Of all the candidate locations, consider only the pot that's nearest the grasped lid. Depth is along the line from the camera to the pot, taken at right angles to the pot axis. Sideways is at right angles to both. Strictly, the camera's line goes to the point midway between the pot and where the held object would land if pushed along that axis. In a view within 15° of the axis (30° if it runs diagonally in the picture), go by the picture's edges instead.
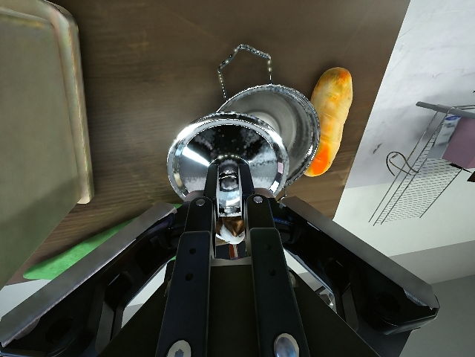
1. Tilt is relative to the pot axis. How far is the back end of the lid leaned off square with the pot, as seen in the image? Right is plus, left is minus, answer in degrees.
-5°
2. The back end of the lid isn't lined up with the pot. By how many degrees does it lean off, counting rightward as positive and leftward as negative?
-5°
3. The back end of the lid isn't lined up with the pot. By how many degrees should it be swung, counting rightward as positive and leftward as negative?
+5°
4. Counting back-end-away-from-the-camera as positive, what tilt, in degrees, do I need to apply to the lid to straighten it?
2 degrees
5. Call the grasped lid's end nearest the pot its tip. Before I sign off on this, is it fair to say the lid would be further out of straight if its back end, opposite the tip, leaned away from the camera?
No
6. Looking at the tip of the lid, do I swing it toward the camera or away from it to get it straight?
Toward
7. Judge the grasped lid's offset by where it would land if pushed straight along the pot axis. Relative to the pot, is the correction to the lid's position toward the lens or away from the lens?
Toward the lens
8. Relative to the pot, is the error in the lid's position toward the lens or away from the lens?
Away from the lens
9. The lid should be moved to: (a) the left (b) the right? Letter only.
b
